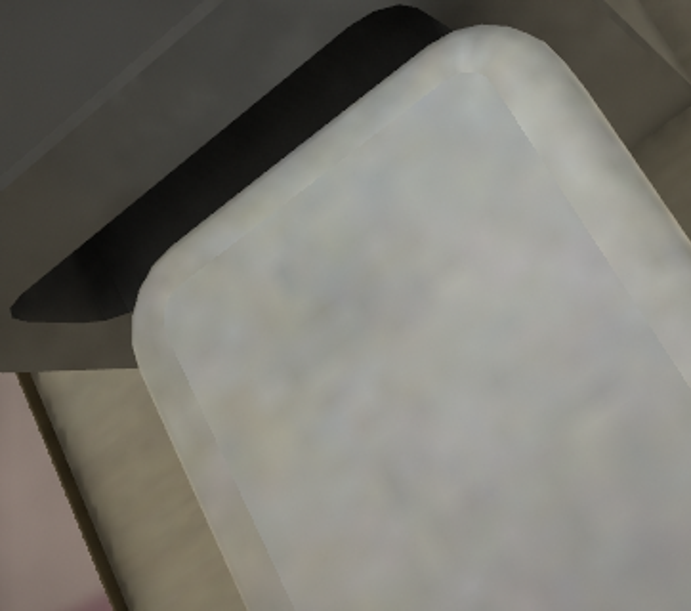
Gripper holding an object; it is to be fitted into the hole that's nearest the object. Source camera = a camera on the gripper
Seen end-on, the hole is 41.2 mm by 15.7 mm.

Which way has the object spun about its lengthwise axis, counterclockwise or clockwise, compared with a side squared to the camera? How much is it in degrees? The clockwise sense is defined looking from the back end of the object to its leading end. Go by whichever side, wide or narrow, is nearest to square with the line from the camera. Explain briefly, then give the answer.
Across its leading end, its midline runs from (165, 281) to (497, 29)
Square to the camera, that would run from (135, 265) to (510, 57)
So it's rolled about 16° counterclockwise
Answer: counterclockwise, 16 deg
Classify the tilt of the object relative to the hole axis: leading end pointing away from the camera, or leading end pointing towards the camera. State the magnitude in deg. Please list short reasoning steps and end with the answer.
If it were straight, the object would be seen about 67° from end-on
It's seen about 60° from end-on
Its back end leans 67 - 60 = 7° towards the camera, so its leading end points away from the camera
Answer: away, 7 deg
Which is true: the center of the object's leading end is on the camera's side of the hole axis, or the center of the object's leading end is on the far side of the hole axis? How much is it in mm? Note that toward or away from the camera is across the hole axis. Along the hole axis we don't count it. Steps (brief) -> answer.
Leading end at (325, 160), hole at (235, 182)
Gap along the axis ≈ 2.8 mm
Pushed straight in, it lands at (308, 130)
Its miss has a component of 11.6 px towards the camera
Scale that way ≈ 5.38 px/mm
Offset = 11.6 / 5.38 = 2.2 mm
Answer: camera's side, 2.2 mm
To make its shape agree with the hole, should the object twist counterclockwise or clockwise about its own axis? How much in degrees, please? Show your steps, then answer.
Across its leading end, its midline runs from (165, 281) to (497, 29)
Matched to the hole, that would run from (177, 284) to (489, 21)
So it's rolled about 5° clockwise
Answer: counterclockwise, 5 deg
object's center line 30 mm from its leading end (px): (517, 498)
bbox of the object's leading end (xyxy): [138, 12, 508, 285]
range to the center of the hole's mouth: 9.4 cm
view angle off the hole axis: 66 deg
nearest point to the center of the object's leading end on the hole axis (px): (251, 211)
